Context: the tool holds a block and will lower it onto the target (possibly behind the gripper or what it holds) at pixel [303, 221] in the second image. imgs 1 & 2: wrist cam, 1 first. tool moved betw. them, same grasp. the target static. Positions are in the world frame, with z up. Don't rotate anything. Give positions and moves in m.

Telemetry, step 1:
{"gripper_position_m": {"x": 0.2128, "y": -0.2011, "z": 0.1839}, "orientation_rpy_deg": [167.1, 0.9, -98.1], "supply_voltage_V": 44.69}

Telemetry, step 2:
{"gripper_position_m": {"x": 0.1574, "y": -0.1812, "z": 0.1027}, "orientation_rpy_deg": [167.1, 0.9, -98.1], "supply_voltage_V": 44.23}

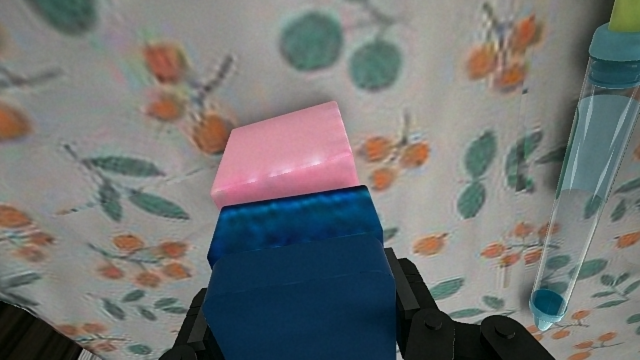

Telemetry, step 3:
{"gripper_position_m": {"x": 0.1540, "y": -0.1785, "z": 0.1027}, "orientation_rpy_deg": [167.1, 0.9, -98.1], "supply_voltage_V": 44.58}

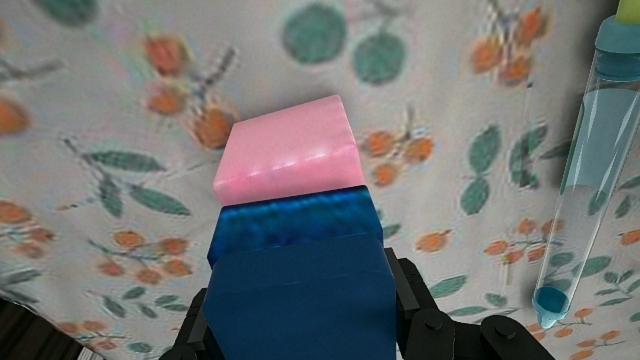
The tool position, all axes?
{"x": 0.1540, "y": -0.1785, "z": 0.1027}
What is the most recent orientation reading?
[167.1, 0.9, -98.1]
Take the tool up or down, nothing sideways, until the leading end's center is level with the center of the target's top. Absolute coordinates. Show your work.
Now at {"x": 0.1540, "y": -0.1785, "z": 0.1027}
Move by {"x": 0.0000, "y": 0.0000, "z": -0.0151}
x: 0.1540 + 0.0000 = 0.1540
y: -0.1785 + 0.0000 = -0.1785
z: 0.1027 - 0.0151 = 0.0876
So: {"x": 0.1540, "y": -0.1785, "z": 0.0876}
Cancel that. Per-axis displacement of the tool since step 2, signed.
{"x": -0.0034, "y": 0.0027, "z": 0.0000}
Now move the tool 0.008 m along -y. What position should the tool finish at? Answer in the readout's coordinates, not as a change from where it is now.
{"x": 0.1540, "y": -0.1865, "z": 0.1027}
